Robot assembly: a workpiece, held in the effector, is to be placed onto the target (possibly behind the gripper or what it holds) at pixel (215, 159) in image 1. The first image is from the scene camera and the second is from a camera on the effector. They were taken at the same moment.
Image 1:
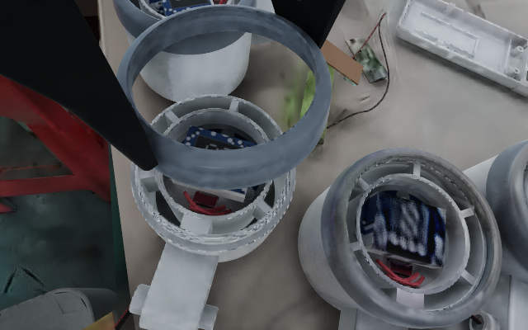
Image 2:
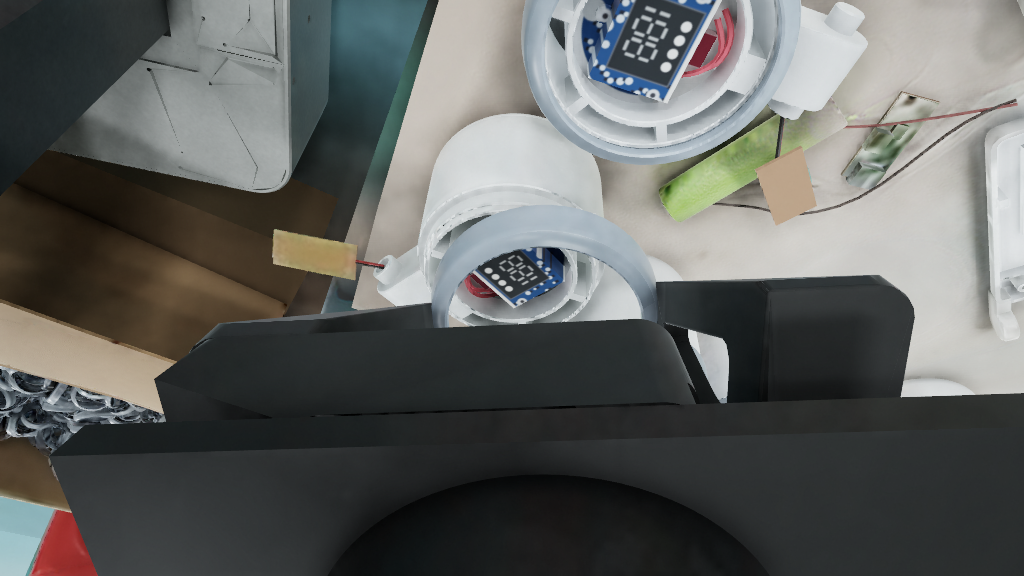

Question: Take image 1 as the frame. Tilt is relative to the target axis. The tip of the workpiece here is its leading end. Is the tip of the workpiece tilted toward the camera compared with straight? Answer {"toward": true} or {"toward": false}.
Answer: {"toward": true}

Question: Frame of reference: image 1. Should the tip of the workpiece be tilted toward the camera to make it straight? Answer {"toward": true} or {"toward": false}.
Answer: {"toward": false}

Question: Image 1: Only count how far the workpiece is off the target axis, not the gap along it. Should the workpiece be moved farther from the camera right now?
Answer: No

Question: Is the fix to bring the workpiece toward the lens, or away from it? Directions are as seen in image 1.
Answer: Toward the lens, 12.9 mm.

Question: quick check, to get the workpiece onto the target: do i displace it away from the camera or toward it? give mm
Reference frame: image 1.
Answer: toward the camera, 12.9 mm

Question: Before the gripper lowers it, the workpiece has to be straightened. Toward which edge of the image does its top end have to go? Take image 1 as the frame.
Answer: Right

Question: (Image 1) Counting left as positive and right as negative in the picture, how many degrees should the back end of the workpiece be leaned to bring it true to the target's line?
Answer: -5°

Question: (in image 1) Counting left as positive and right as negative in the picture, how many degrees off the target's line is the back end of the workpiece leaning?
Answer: 5°

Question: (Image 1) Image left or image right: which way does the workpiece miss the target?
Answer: Image right
